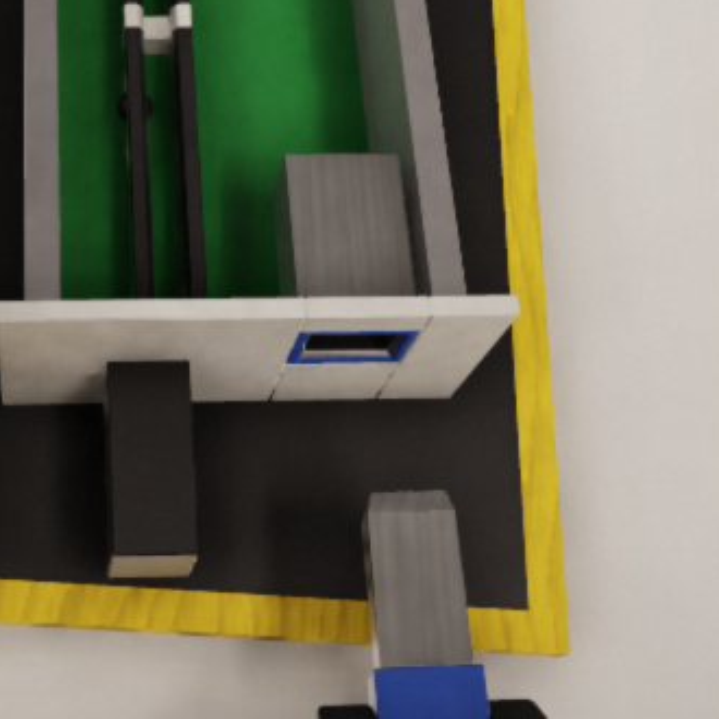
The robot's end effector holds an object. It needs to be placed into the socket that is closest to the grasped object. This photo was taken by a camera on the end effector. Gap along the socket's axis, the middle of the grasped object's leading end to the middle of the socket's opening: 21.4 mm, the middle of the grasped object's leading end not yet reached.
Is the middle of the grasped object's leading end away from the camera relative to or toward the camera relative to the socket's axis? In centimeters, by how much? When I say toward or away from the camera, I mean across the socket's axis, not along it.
Away, 0.23 cm

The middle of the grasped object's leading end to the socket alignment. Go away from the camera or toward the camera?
Toward

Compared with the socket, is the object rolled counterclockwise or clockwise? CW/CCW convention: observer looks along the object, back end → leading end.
Counterclockwise
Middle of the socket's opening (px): [351, 348]
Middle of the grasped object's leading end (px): [404, 497]
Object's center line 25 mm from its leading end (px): [425, 687]
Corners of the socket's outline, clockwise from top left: [310, 336], [406, 335], [390, 359], [299, 360]
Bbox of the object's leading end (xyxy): [362, 488, 448, 505]
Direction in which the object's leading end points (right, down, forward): [-0.02, -0.91, 0.42]
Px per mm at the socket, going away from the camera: 2.2
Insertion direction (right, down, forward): [-0.03, -0.90, 0.43]
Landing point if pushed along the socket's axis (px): [387, 350]
